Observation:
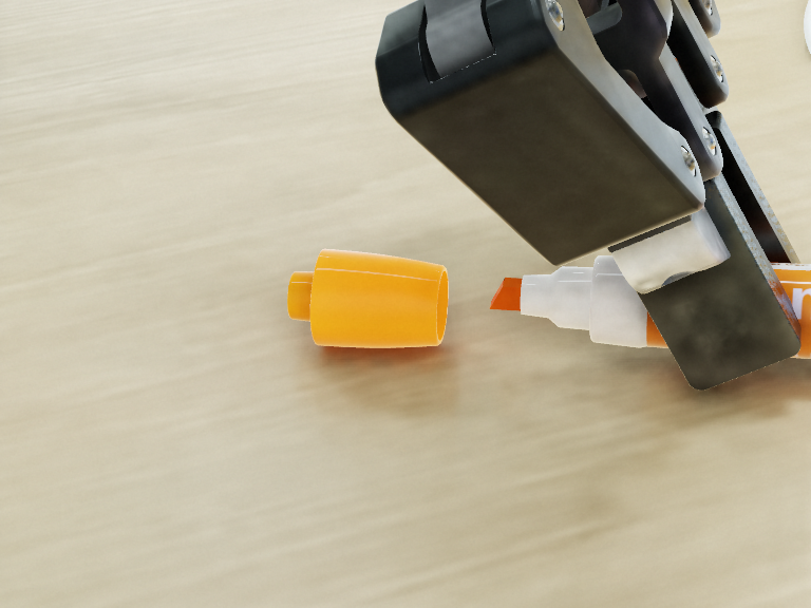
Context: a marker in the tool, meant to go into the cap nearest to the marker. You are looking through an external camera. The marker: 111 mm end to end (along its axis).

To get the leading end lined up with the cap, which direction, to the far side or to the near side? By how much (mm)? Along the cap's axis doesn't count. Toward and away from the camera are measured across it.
1.5 mm to the near side

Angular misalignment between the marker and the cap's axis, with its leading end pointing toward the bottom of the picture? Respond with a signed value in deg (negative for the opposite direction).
1

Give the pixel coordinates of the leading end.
x=490, y=297

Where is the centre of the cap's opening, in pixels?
x=442, y=305

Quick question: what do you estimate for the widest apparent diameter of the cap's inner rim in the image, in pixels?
69

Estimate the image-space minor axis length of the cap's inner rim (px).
10

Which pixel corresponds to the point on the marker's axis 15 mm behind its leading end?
x=571, y=302

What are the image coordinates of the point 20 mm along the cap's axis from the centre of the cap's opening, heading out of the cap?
x=549, y=313

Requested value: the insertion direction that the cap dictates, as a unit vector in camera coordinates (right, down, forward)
[-0.98, -0.07, 0.17]

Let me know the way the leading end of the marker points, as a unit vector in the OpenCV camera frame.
[-0.98, -0.06, 0.16]

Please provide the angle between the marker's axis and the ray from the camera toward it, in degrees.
83

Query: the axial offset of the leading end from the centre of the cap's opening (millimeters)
8.7

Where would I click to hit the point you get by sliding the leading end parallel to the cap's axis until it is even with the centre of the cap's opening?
x=444, y=294
